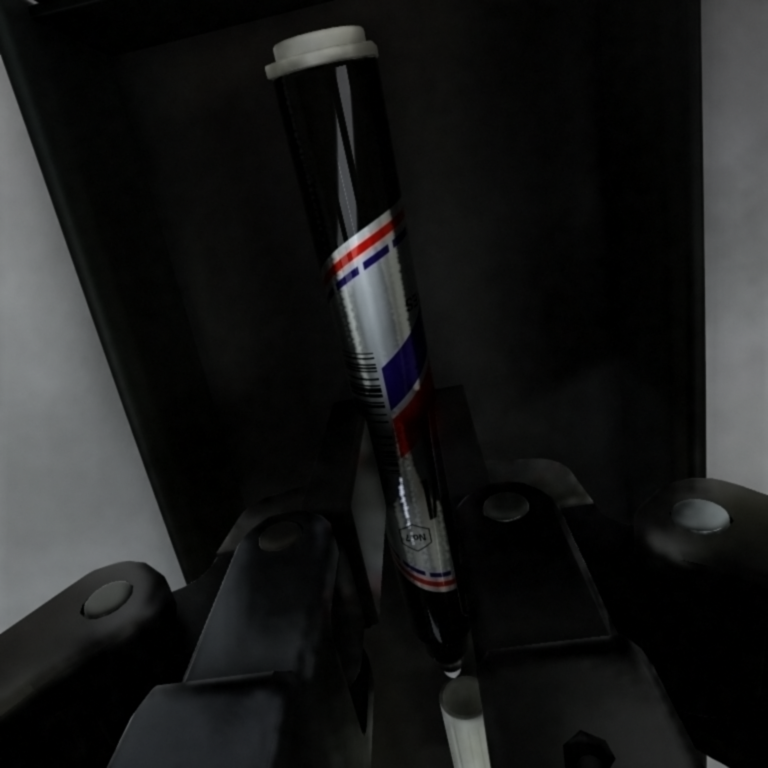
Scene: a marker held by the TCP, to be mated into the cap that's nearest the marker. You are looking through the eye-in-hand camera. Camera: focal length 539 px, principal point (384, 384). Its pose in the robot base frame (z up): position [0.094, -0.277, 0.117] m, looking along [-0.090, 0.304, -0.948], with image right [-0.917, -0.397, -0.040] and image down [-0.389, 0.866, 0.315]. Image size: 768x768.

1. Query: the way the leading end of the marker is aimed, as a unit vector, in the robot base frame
[-0.56, 0.82, -0.15]

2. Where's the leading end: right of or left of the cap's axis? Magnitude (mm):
left, 1.9 mm

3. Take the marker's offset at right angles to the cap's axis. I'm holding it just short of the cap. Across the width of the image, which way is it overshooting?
To the left.

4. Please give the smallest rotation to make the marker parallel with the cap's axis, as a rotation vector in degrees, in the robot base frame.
[7, 5, 0]

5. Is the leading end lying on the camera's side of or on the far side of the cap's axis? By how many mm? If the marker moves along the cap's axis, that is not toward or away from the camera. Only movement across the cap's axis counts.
camera's side, 0.2 mm

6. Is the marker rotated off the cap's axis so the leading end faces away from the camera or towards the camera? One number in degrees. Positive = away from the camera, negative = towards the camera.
9

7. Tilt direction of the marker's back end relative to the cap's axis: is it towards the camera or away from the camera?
towards

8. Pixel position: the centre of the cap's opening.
(465, 694)

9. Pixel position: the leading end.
(453, 675)

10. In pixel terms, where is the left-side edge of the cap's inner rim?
(442, 698)

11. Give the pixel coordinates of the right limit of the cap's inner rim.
(487, 690)

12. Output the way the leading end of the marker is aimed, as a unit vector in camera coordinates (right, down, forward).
[0.19, 0.87, 0.45]

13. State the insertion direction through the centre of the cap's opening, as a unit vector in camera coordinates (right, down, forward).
[0.19, 0.93, 0.30]

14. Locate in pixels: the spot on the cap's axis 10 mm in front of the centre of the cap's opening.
(459, 664)

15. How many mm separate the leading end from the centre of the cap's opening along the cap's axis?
7.1 mm

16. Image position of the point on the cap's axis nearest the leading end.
(461, 673)

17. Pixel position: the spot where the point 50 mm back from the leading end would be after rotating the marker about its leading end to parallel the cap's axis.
(419, 502)

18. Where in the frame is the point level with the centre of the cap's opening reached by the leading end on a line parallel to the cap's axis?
(458, 697)
